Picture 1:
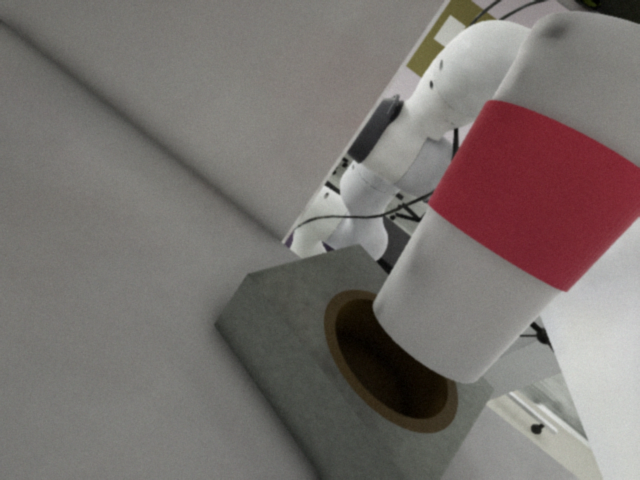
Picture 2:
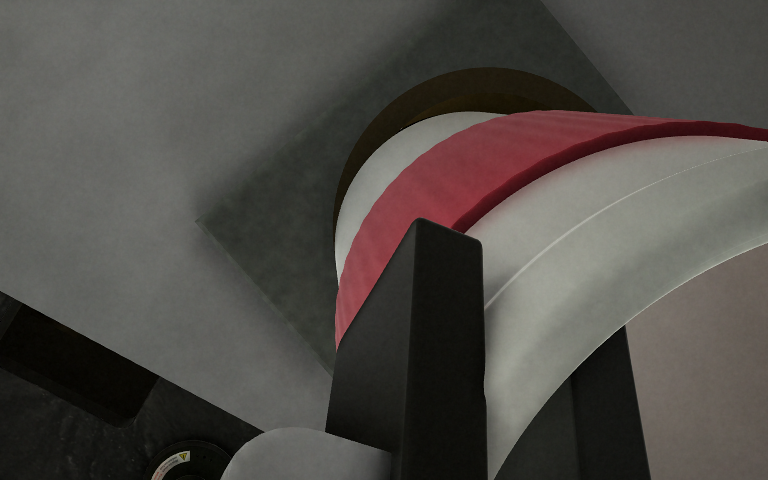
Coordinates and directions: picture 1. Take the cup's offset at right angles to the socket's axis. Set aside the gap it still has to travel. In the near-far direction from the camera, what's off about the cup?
It's too far from the camera.

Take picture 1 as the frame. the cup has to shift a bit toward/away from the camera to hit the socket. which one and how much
toward, 11.6 mm

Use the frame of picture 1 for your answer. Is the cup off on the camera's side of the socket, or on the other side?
the other side

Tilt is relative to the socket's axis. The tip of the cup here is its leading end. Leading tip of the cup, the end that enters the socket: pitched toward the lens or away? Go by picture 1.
Toward the lens

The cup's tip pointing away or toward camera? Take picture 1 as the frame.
toward

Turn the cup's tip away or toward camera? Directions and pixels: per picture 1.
away

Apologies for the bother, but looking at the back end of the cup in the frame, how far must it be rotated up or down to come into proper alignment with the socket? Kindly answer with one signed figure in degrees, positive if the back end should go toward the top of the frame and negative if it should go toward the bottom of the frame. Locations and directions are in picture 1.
-10°

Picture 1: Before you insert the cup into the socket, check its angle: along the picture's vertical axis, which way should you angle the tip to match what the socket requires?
Up

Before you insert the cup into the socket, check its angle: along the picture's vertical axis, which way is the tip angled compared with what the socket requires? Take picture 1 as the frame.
Down
